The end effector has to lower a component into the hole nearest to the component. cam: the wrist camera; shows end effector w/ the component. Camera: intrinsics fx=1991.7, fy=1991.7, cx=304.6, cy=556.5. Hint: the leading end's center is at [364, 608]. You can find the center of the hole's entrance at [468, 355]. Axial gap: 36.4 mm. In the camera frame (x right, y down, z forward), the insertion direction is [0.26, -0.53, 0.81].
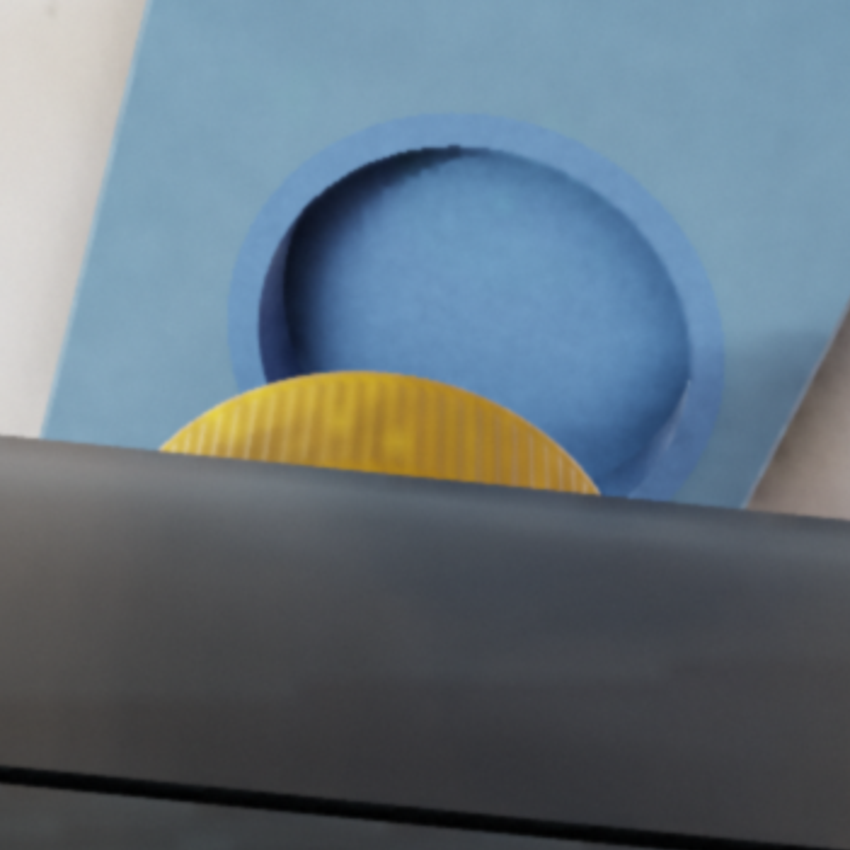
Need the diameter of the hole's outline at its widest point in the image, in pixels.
439 px
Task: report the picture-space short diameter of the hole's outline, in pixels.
386 px
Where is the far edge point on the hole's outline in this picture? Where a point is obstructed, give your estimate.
[395, 522]
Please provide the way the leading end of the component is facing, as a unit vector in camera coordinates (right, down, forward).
[0.08, -0.52, 0.85]
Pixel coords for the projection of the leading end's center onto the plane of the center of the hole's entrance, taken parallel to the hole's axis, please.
[487, 326]
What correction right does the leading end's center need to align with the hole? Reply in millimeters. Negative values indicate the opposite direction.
0
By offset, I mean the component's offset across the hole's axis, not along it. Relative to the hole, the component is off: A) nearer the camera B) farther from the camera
A
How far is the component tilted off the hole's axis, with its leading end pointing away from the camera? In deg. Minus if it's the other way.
5
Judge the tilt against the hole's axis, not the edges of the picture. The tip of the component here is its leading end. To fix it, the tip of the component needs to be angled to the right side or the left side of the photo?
It needs to be angled to the right side.
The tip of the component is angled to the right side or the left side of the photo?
It is angled to the left side.
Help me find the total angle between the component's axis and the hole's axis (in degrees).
11°
